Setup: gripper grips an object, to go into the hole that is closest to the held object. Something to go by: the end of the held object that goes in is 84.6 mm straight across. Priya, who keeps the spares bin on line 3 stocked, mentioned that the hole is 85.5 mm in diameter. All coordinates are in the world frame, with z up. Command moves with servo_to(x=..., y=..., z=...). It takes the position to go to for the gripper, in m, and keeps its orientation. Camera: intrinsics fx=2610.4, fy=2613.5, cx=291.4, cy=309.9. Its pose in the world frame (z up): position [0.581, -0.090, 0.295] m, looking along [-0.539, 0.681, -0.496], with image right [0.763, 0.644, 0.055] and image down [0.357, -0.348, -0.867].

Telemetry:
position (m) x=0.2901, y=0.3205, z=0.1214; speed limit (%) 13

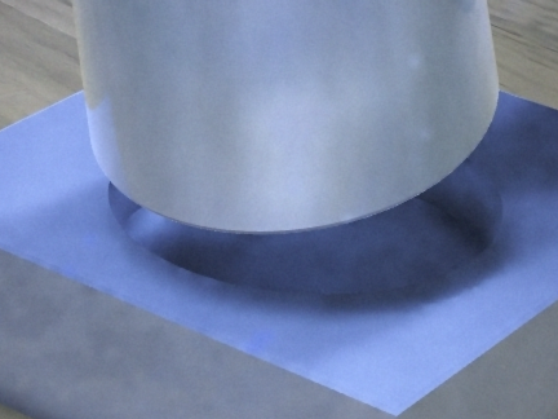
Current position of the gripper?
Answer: x=0.2901, y=0.3205, z=0.1214
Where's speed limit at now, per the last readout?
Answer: 13%
